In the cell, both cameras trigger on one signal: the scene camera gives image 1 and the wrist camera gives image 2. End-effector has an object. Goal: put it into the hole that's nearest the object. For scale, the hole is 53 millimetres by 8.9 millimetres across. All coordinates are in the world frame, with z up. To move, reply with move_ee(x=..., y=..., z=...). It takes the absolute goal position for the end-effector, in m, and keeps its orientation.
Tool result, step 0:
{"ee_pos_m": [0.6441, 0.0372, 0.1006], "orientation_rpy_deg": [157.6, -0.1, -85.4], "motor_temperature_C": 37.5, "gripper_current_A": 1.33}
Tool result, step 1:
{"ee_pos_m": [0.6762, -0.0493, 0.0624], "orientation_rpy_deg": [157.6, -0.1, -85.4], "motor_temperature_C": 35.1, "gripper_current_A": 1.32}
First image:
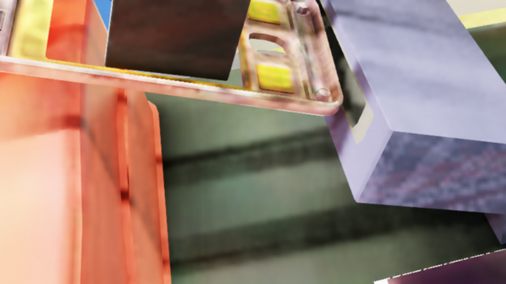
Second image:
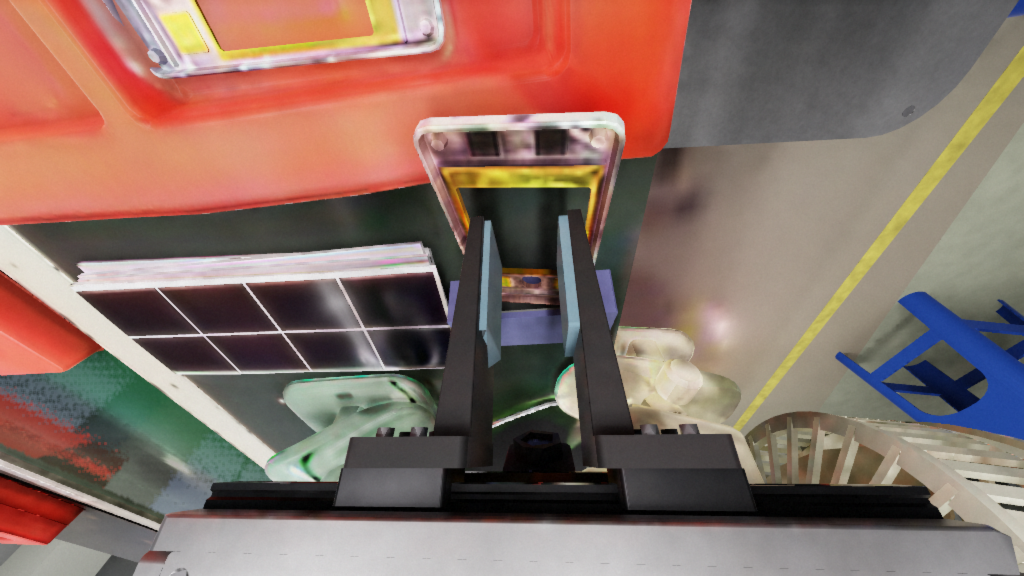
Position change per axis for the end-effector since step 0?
[0.0321, -0.0865, -0.0382]
